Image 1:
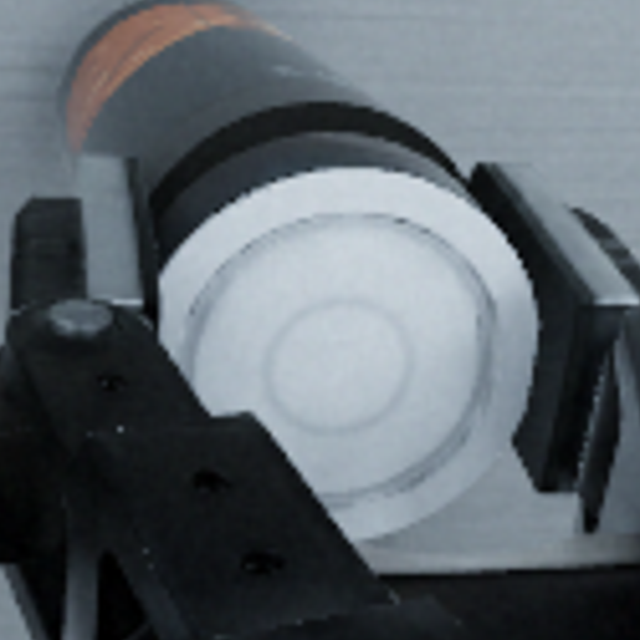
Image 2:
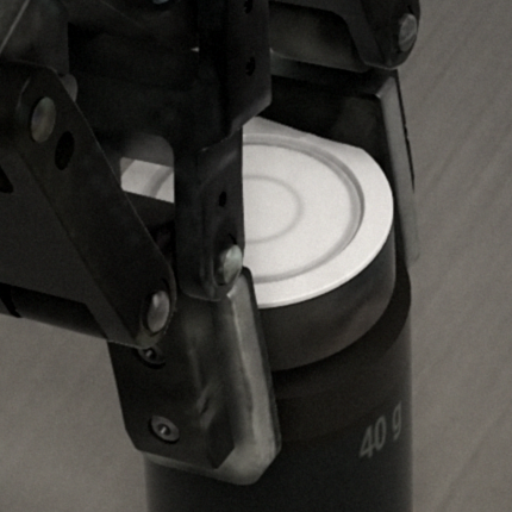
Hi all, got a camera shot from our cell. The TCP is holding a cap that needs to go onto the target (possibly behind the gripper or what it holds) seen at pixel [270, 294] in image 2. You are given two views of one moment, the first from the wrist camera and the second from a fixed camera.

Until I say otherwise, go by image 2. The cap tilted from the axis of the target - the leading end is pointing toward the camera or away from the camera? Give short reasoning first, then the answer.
Leading end at (254, 275)
10 mm back along its center line: (251, 223)
If it were straight, that would be at (251, 227)
The difference has a component of 4.3 px away from the camera
At about 5.08 px/mm, that's 4.3 / 5.08 = 0.8 mm
Its rear end leans asin(0.8 / 10) = 5° that way, so its leading end points toward the camera
Answer: toward
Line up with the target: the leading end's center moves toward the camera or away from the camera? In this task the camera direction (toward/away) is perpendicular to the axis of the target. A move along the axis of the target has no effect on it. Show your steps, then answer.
Image 2: leading end at (254, 275), target at (270, 294)
Image 1: leading end at (318, 318), target at (309, 287)
Let g be the gap along the axis, d the offset away from image 2's camera, and s the offset to the right in image 2
s ≈ -2.2 mm
In image 2 it looks 2.7 mm out along the axis: 0.68 g + 0.73 d = 2.7
In image 1 it looks -1.1 mm across the axis (right is positive): -0.99 d + 0.14 s = -1.1
Solving: g = 3.1 mm, d = 0.8 mm
Answer: toward
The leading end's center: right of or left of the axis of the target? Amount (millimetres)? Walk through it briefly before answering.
Leading end at (254, 275), target at (270, 294)
Gap along the axis ≈ 3.2 mm
Pushed straight on, it lands at (254, 290)
Its miss has a component of 15.5 px left
Scale that way ≈ 6.95 px/mm
Offset = 15.5 / 6.95 = 2.2 mm
Answer: left, 2.2 mm
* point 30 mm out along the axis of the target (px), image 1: (389, 398)
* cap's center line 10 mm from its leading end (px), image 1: (334, 357)
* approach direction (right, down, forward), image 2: [0.05, 0.70, 0.71]
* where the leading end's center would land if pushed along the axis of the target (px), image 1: (310, 307)
